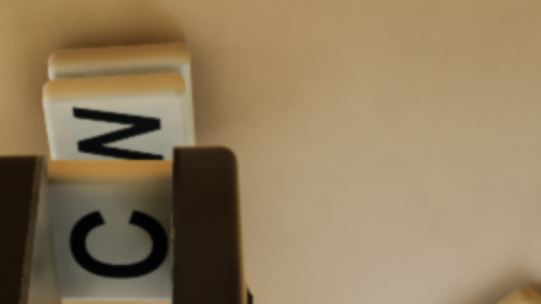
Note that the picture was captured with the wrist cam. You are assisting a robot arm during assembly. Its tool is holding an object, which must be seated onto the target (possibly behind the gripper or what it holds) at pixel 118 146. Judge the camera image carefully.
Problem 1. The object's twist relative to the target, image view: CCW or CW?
CW
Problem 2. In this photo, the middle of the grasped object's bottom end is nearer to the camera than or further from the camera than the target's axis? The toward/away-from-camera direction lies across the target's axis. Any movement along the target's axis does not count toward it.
nearer
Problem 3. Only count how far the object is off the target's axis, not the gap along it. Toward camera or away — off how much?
4.6 mm toward the camera.
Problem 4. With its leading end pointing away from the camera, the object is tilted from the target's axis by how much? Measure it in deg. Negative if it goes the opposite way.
+11
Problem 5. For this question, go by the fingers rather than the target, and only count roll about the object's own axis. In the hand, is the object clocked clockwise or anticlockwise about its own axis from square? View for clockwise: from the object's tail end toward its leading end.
clockwise
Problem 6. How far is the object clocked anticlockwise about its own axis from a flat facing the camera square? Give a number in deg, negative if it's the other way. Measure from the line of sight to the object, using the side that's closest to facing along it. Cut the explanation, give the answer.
+5
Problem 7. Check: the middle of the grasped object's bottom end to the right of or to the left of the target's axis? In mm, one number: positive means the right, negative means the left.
+0.2
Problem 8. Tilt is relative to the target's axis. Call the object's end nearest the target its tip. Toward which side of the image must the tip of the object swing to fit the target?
Left
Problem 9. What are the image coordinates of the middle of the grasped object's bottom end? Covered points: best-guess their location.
(119,220)
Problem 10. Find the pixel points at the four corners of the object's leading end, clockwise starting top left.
(37,155), (197,156), (198,282), (46,281)
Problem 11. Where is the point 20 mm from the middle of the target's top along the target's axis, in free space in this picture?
(117,261)
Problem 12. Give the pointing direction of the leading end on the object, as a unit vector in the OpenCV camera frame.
[0.07, -0.47, 0.88]
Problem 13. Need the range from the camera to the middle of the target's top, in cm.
17.7 cm
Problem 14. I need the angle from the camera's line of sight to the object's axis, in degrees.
37 degrees
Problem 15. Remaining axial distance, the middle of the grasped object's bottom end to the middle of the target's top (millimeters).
17.5 mm
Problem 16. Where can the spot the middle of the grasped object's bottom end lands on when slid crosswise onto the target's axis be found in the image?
(117,246)
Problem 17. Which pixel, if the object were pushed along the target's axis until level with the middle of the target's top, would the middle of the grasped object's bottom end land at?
(120,121)
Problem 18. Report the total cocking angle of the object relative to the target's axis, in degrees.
11 degrees
